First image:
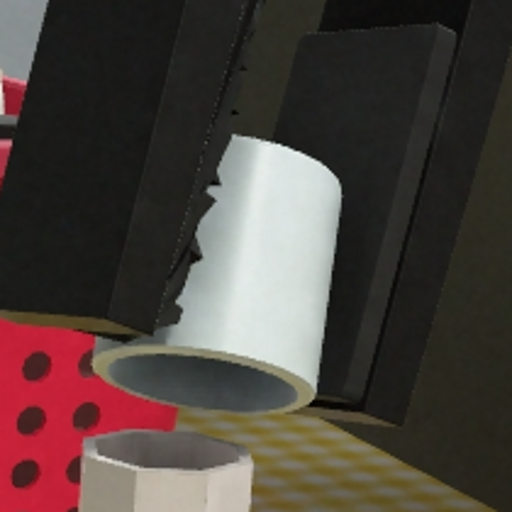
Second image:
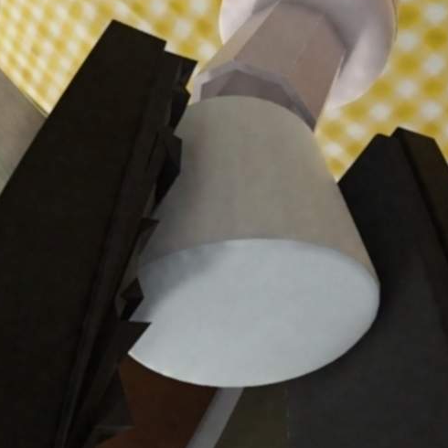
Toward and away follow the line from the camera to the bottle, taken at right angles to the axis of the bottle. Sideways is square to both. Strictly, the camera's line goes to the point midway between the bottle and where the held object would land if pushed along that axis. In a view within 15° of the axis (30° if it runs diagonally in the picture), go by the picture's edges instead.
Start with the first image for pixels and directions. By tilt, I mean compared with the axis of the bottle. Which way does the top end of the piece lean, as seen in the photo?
Right

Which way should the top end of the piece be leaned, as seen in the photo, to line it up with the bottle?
Left

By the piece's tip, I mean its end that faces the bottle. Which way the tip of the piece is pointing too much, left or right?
It points too much to the left.

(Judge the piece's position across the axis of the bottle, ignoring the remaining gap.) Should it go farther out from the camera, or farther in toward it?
Farther out from the camera, 1 mm.

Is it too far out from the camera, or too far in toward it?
Too far in toward the camera, 1 mm.

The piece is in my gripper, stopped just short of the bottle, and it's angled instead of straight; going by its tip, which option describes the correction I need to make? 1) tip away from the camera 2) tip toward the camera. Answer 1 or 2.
1

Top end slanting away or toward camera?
away

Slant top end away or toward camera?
toward

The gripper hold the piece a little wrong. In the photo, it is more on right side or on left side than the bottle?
Right side

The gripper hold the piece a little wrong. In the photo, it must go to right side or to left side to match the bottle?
Left side
